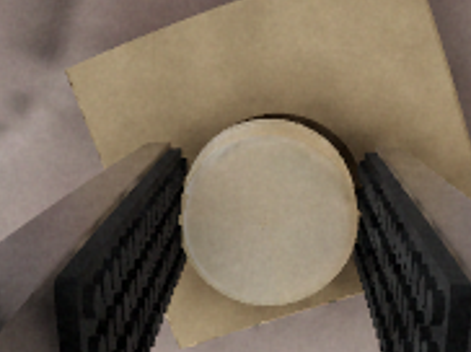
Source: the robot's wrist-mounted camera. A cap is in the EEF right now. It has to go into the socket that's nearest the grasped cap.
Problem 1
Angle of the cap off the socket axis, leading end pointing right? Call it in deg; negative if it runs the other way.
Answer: -3.5
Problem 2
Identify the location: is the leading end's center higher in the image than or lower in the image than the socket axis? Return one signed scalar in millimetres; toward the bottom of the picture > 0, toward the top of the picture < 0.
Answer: 0
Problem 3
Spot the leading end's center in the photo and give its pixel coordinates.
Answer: [269, 200]
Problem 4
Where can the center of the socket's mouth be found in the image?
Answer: [278, 197]
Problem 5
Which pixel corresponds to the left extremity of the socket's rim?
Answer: [193, 198]
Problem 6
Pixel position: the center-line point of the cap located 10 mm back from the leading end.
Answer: [268, 213]
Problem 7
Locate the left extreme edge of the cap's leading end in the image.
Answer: [185, 202]
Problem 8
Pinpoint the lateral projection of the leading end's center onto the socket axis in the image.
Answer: [277, 198]
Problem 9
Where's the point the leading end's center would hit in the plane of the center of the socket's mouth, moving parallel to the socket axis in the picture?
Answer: [269, 198]
